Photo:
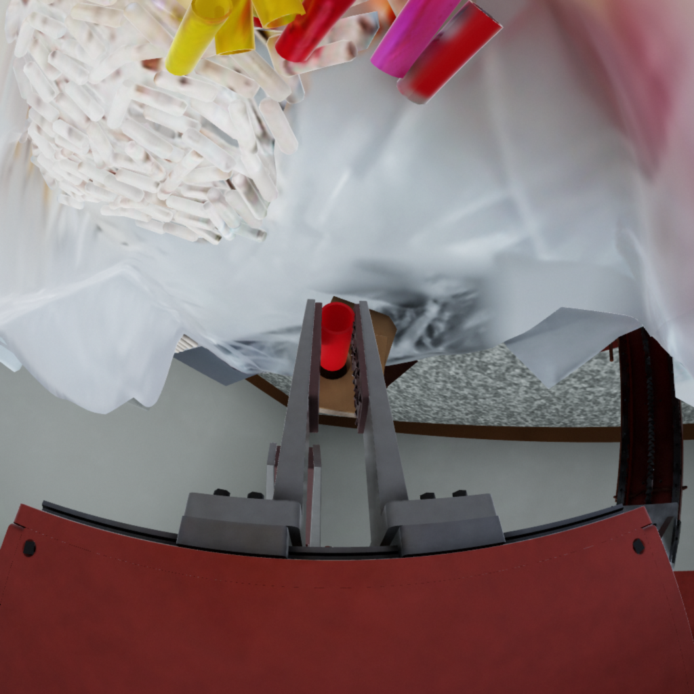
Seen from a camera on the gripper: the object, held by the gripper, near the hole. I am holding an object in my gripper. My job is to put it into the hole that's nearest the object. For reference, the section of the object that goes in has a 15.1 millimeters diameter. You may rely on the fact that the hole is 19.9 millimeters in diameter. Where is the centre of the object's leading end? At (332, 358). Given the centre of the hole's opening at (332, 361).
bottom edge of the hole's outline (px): (332, 379)
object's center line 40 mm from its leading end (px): (336, 322)
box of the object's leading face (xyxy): [318, 345, 346, 371]
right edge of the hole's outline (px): (351, 361)
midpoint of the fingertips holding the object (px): (336, 320)
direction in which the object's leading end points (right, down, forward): [-0.08, 0.41, 0.91]

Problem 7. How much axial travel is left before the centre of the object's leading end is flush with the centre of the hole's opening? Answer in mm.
Hard to tell from nearly end-on: roughly 0 to 10 mm. A side view would help.
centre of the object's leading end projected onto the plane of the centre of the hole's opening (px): (332, 359)

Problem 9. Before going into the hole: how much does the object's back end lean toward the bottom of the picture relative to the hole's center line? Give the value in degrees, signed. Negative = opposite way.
-10

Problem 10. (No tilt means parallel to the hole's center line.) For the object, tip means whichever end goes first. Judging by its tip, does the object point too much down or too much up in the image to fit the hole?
down

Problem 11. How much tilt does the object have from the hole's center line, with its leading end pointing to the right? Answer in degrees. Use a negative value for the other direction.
0

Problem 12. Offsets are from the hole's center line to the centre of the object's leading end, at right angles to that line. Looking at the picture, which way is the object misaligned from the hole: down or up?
Up

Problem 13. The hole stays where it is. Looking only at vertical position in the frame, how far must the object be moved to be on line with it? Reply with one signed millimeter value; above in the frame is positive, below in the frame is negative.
-1 mm
